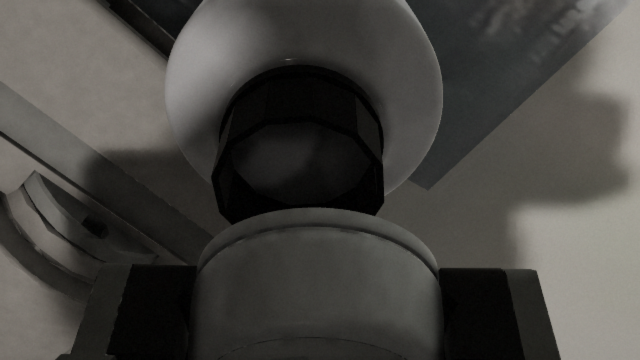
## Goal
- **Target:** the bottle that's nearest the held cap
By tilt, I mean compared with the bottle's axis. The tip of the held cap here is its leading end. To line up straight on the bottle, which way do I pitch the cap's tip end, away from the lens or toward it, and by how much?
Away from the lens, 13°
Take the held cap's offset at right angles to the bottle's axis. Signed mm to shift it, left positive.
4.1 mm
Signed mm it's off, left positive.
-4.1 mm
